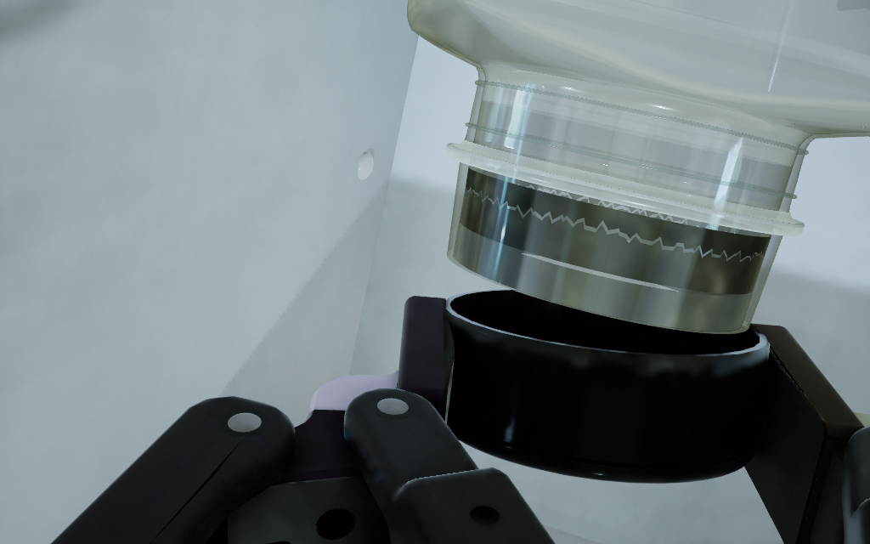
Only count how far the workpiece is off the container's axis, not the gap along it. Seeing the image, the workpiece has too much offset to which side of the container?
The right

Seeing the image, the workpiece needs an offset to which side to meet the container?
The left

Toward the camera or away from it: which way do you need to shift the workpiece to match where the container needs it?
Toward

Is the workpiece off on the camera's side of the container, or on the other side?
the other side

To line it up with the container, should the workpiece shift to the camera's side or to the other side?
the camera's side

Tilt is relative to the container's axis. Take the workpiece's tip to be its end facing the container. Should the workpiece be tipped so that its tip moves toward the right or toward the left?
Its tip should move toward the right.
